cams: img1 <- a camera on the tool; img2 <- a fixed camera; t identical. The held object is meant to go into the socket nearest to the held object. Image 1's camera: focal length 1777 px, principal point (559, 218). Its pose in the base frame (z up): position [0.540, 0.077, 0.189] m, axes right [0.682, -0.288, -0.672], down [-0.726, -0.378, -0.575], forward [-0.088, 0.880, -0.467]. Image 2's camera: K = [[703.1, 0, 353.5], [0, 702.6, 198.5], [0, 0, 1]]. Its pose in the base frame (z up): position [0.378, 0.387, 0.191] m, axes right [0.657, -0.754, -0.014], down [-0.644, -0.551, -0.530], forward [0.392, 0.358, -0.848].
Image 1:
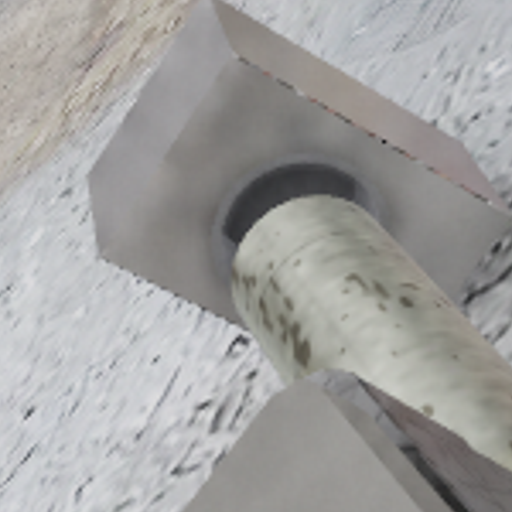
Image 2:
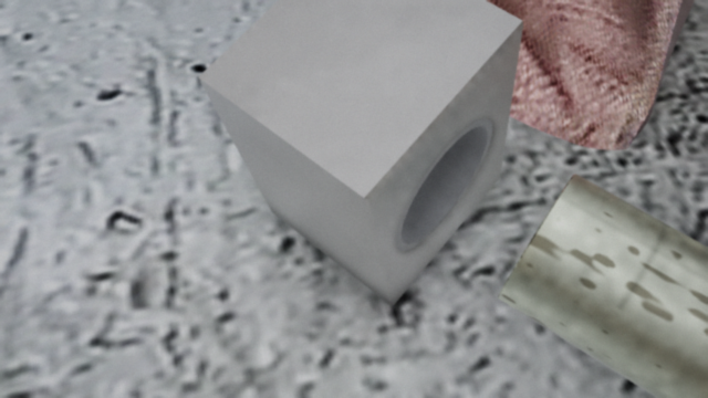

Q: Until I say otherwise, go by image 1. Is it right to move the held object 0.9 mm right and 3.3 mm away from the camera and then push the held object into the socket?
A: Not yet. Swing the held object's rear end 7.0° left, pivoting on its leading end. Then make that move, and guide it straight in.
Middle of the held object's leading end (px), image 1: (312, 273)
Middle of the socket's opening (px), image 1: (302, 237)
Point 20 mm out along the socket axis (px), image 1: (317, 274)
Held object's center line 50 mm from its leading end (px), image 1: (389, 371)
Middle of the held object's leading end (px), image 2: (535, 235)
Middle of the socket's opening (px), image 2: (445, 186)
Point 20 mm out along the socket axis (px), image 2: (512, 232)
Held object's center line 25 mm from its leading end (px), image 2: (634, 294)
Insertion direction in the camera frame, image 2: [-0.75, -0.55, 0.36]
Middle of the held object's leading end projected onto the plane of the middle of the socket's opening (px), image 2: (448, 177)
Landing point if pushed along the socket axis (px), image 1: (292, 226)

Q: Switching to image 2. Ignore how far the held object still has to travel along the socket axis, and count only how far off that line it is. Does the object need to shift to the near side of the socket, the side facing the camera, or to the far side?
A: far

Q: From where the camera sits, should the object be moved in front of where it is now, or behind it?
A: behind

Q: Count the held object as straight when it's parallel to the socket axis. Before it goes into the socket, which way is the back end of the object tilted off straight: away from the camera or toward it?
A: The back end is tilted 6.1° away from the camera.

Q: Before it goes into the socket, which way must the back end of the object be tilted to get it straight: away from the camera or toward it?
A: The back end must be tilted 6.1° toward the camera.
